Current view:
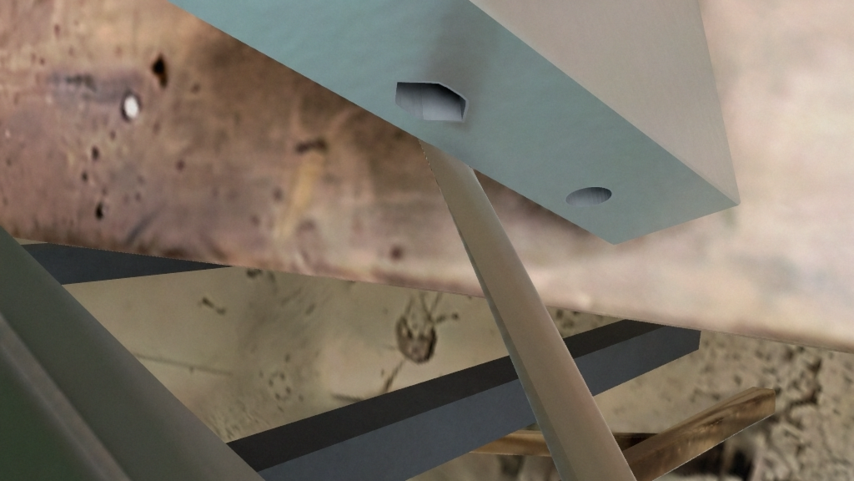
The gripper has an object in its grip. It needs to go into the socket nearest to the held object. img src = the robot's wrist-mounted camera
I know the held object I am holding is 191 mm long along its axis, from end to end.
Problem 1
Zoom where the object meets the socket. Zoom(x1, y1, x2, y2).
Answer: zoom(190, 0, 670, 480)
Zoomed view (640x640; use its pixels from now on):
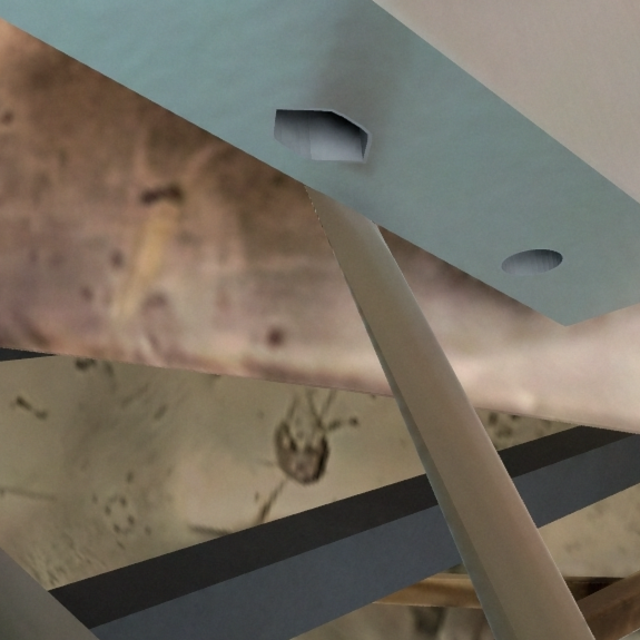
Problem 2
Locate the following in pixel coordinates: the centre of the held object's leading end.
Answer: (341,205)
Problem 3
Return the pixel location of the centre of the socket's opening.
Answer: (321,136)
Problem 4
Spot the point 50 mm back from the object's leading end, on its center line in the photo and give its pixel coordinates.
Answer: (511,568)
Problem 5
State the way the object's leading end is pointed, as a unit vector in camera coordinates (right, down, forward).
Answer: [-0.31, -0.74, 0.60]
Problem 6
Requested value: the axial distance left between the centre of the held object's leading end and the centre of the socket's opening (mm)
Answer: 3.8 mm
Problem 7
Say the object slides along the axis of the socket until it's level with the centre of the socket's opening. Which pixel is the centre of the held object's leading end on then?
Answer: (338,177)
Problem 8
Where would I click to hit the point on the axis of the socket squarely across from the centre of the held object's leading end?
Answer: (323,166)
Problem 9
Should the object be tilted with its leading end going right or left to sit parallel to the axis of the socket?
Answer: Right
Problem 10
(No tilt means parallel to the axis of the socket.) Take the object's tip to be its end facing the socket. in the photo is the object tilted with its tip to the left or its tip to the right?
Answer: left
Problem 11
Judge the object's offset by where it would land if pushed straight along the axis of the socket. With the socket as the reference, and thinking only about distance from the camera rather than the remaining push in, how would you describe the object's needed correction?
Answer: Closer to the camera
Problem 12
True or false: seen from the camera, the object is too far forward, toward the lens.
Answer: False
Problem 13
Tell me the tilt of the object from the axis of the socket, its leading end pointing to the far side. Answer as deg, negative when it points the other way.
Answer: 16
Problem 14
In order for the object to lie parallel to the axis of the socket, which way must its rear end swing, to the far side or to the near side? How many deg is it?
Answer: Far side, 16°
